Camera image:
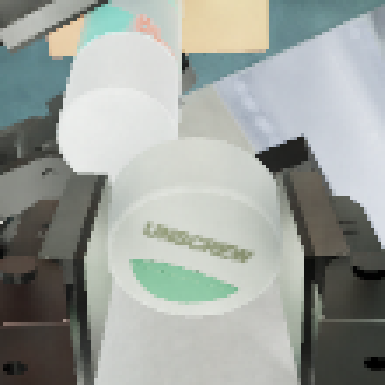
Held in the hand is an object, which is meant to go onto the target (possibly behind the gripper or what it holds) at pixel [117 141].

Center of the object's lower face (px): (194, 206)
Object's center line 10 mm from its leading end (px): (194, 242)
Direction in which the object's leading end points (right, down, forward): [-0.04, -0.45, 0.89]
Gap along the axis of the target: 17.9 mm
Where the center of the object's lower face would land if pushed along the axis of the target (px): (195, 151)
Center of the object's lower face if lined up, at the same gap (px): (109, 196)

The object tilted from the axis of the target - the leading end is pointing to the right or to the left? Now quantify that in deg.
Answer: Left, 0.8°

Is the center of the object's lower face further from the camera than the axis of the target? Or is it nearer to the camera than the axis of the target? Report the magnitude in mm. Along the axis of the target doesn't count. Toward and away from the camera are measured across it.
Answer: Further, 0.9 mm
